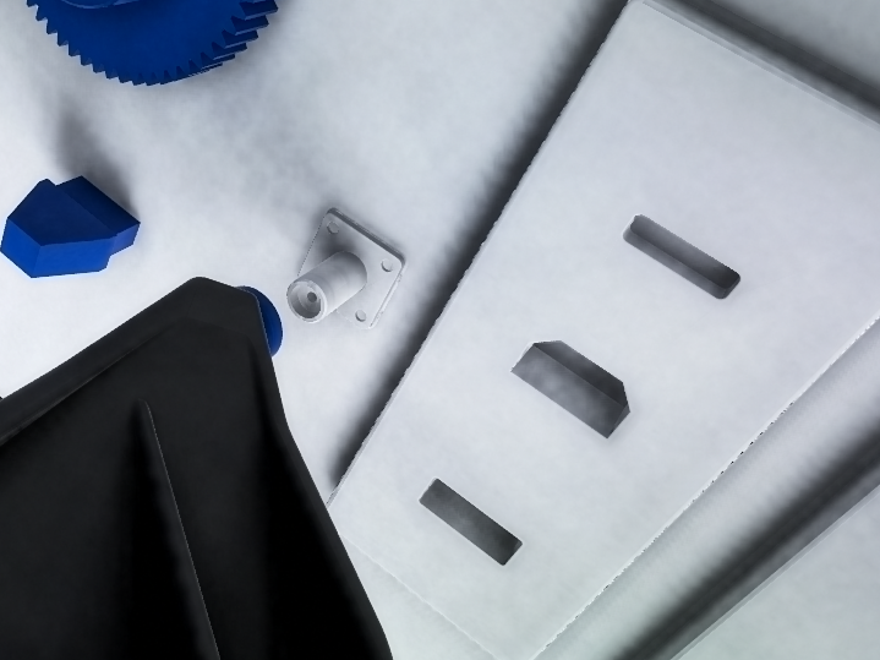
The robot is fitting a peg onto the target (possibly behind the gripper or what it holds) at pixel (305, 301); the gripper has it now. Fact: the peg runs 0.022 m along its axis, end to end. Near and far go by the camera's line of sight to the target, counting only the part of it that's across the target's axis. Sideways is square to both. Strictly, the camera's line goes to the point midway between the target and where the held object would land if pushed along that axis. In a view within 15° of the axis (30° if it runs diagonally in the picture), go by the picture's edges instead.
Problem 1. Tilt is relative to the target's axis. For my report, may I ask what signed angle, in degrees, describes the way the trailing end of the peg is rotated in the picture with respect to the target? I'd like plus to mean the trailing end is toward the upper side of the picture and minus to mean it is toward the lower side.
+4°
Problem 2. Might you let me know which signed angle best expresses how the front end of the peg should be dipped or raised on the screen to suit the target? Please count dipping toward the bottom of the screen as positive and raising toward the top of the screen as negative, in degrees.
-4°
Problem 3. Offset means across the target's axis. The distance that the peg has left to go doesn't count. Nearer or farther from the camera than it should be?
farther
